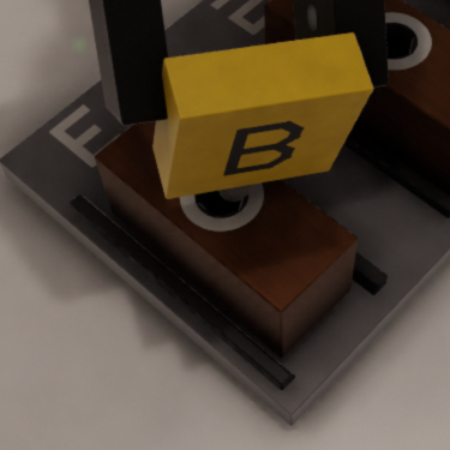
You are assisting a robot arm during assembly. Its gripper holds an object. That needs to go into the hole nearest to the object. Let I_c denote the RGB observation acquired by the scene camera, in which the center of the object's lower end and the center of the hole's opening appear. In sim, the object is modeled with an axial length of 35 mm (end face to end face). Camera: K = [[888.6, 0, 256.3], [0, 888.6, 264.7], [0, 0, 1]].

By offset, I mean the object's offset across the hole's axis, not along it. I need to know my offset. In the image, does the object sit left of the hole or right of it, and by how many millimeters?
Right of it, 1.8 mm

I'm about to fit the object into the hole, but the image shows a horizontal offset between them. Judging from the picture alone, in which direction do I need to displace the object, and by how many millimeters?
Left, 1.8 mm.

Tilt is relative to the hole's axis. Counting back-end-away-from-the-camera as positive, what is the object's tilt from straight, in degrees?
-10 degrees

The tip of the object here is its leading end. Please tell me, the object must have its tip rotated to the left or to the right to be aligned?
To the right.
